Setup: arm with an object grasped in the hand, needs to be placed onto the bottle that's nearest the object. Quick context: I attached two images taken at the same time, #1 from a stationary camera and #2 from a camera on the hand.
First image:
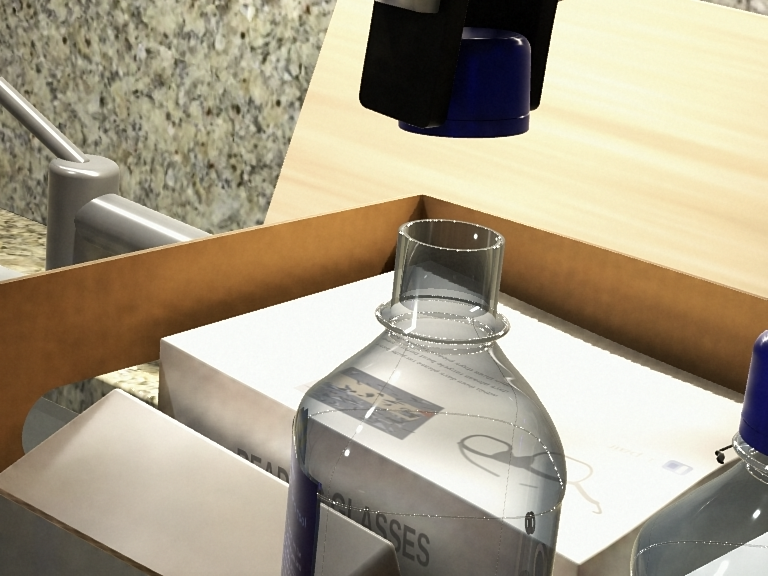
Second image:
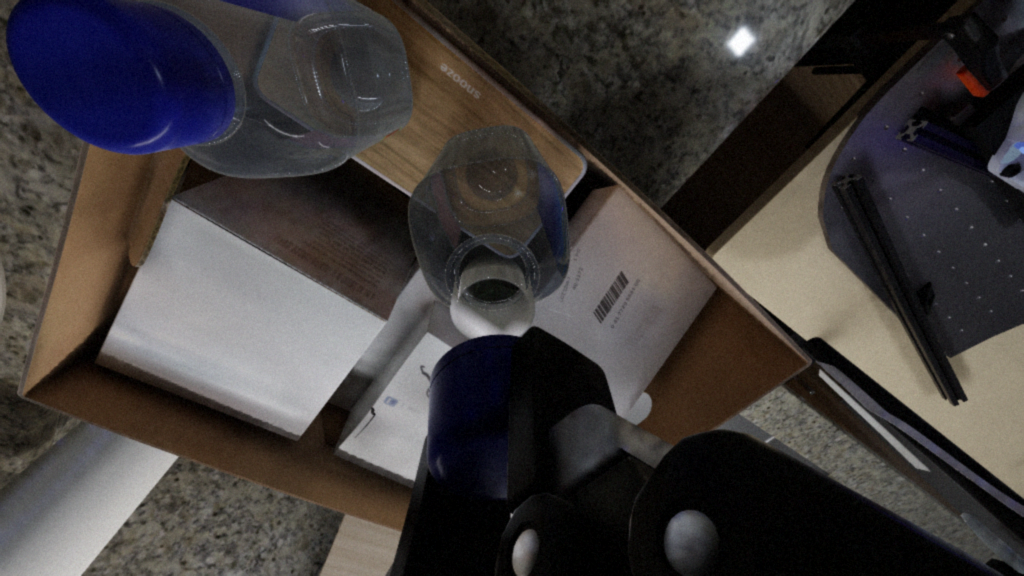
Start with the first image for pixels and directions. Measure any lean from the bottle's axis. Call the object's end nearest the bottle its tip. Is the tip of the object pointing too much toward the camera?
Yes
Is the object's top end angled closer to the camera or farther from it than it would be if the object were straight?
It's angled farther from the camera.
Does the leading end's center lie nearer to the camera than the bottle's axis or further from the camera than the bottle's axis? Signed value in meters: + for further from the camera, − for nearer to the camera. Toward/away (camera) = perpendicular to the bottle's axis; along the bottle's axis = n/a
+0.0040
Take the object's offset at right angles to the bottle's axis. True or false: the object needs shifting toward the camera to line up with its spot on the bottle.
True
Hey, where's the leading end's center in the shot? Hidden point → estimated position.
(463, 128)
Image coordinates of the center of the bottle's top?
(451, 235)
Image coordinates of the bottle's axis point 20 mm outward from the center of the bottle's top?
(461, 153)
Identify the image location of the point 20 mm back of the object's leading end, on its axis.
(466, 42)
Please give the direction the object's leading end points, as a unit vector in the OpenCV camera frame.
[-0.02, 0.97, 0.23]
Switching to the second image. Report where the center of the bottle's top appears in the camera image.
(493, 311)
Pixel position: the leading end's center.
(493, 381)
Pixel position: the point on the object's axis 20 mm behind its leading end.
(502, 457)
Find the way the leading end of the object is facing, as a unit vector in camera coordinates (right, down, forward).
[-0.13, -0.56, 0.82]
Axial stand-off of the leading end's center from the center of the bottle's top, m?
0.0249 m
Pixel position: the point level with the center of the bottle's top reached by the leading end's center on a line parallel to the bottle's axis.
(493, 322)
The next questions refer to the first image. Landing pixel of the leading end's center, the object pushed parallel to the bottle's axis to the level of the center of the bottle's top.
(452, 230)
